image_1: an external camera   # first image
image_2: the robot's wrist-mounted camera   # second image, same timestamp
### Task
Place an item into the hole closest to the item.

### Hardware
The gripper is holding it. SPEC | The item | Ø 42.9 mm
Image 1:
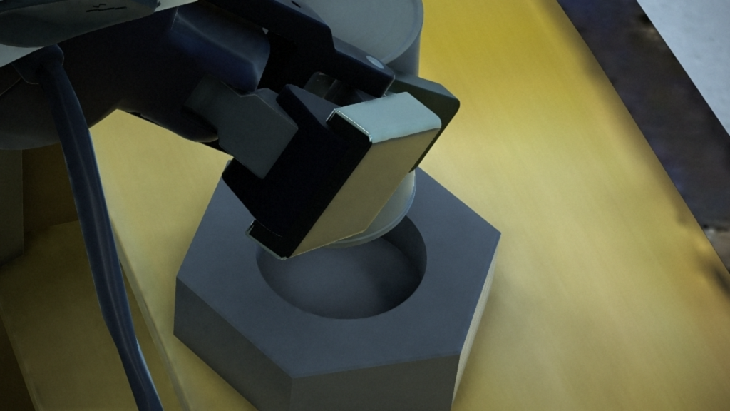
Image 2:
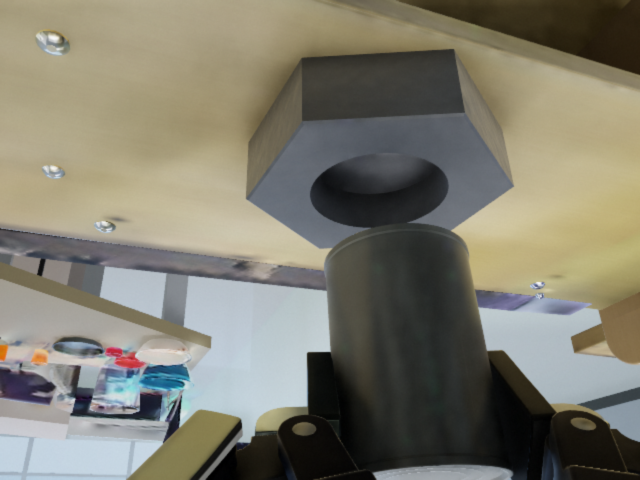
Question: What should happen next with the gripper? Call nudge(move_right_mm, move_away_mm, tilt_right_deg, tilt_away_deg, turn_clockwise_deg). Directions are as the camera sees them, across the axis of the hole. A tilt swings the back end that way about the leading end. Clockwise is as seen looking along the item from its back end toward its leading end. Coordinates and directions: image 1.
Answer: nudge(4.7, 0.6, 4, 2, 0)
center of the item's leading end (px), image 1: [330, 183]
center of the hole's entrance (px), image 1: [341, 252]
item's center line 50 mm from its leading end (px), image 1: [332, 44]
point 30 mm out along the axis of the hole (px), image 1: [350, 174]
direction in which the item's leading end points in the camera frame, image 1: [-0.02, 0.66, 0.75]
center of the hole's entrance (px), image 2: [378, 194]
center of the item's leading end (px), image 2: [395, 262]
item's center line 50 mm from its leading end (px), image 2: [417, 433]
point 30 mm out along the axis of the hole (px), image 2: [385, 278]
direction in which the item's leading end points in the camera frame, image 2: [-0.04, -0.85, 0.52]
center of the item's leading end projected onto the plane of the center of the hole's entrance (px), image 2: [388, 187]
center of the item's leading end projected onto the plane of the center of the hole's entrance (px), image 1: [323, 252]
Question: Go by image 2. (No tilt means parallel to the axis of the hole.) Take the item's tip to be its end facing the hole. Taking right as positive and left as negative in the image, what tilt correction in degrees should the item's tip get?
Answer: 2°
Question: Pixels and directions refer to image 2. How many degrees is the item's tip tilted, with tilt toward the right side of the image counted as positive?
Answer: -2°
